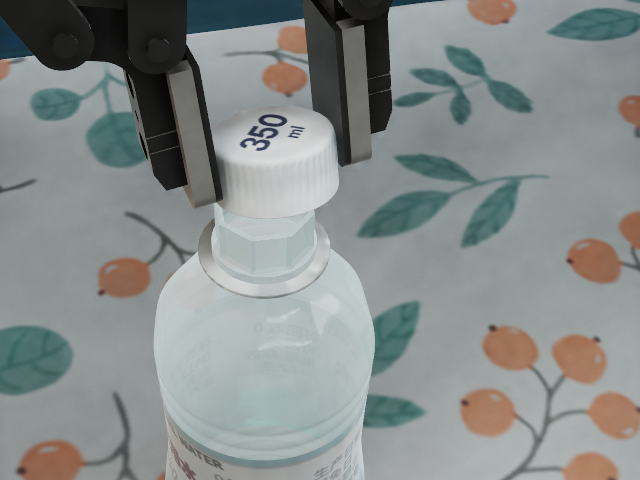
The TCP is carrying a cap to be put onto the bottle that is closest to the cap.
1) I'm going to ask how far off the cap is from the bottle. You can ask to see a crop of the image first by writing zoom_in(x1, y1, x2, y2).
zoom_in(120, 110, 360, 350)
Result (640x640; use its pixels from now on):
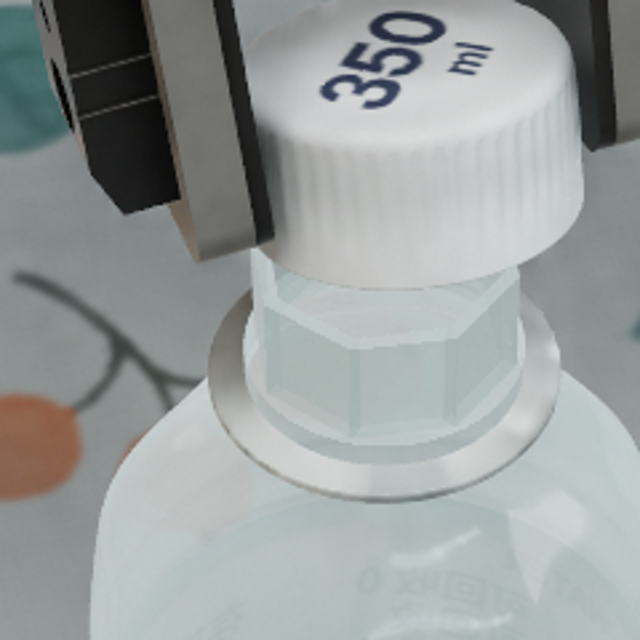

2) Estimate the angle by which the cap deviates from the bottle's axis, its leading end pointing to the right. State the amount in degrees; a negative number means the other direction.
5

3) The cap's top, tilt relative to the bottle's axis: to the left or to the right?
left

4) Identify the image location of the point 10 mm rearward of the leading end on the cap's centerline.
(405, 104)

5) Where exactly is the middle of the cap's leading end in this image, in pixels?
(414, 206)

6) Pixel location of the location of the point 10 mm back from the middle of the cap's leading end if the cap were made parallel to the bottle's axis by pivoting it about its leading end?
(414, 120)

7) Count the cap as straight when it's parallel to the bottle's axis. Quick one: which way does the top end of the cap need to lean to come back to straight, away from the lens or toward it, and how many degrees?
Toward the lens, 14°

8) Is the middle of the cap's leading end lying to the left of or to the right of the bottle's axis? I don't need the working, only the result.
right

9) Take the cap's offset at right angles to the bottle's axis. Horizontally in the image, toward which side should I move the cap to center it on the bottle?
The left.

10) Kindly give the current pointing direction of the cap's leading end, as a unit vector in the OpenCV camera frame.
[0.07, 0.85, 0.52]

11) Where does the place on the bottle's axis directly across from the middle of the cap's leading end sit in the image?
(383, 202)

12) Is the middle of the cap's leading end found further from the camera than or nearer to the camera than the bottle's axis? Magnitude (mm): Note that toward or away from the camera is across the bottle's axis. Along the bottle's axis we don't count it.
0 mm

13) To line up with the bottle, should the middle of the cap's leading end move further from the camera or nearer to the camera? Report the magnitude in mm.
0 mm

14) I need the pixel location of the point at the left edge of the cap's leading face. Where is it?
(246, 218)

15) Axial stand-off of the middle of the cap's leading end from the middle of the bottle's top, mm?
6 mm

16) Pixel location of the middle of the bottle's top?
(383, 253)

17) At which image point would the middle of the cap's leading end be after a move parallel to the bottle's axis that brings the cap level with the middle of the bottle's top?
(414, 257)
